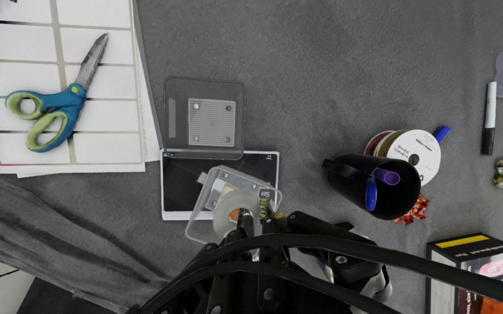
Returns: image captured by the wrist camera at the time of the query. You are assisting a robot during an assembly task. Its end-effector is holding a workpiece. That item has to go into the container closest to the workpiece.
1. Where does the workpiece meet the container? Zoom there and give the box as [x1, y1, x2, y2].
[160, 90, 350, 280]
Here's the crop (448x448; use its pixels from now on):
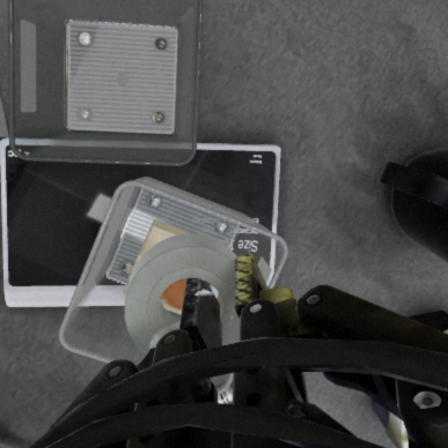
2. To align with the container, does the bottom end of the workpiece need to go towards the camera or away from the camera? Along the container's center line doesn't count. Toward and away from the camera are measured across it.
away
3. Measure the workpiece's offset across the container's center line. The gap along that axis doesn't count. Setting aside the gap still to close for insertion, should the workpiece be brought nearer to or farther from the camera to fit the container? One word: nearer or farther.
farther
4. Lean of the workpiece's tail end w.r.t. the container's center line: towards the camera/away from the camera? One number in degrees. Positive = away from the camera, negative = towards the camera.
-2
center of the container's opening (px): (175, 293)
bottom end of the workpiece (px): (188, 290)
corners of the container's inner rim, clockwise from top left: (123, 180), (289, 244), (221, 396), (57, 344)
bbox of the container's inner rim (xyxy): [57, 180, 289, 396]
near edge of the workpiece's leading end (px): (186, 233)
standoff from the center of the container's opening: 0.033 m
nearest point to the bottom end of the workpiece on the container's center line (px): (175, 325)
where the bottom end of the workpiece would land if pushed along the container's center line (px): (186, 263)
